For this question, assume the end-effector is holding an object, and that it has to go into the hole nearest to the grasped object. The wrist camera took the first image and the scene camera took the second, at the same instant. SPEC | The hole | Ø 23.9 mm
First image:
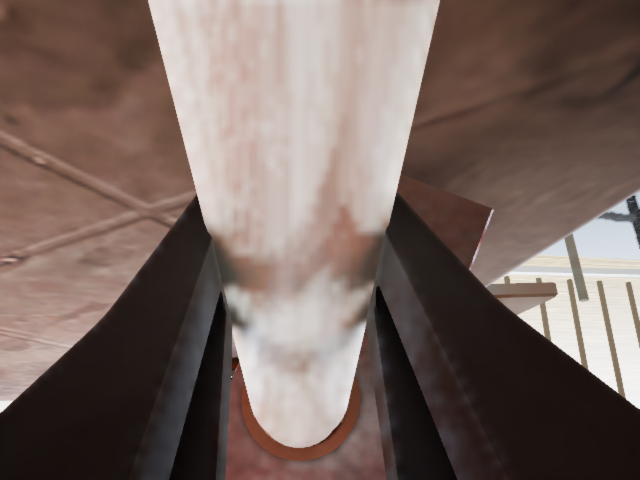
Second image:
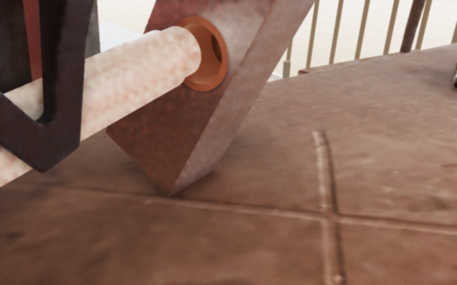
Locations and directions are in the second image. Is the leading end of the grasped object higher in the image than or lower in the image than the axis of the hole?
Higher
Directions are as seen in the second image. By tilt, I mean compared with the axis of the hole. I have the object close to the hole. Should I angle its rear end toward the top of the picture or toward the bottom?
Top
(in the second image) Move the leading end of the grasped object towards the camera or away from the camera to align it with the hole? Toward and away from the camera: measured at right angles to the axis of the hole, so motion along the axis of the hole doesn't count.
Away
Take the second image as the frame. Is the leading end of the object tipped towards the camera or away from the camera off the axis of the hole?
Towards
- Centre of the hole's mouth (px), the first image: [300, 397]
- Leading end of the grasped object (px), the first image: [299, 407]
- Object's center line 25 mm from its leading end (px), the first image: [299, 369]
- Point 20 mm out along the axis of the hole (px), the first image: [294, 384]
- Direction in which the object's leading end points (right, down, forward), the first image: [-0.03, 0.55, 0.84]
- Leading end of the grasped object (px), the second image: [183, 49]
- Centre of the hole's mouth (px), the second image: [197, 54]
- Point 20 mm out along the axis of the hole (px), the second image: [163, 64]
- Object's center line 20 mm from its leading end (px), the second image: [145, 68]
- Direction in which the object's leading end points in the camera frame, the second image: [0.63, -0.45, 0.64]
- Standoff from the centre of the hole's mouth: 8 mm
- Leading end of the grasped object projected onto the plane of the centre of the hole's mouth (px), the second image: [196, 45]
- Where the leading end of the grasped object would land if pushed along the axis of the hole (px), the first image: [301, 412]
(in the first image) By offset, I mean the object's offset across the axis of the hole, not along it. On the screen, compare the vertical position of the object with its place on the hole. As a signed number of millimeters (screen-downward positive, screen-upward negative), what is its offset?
+4 mm
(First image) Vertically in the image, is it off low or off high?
Low
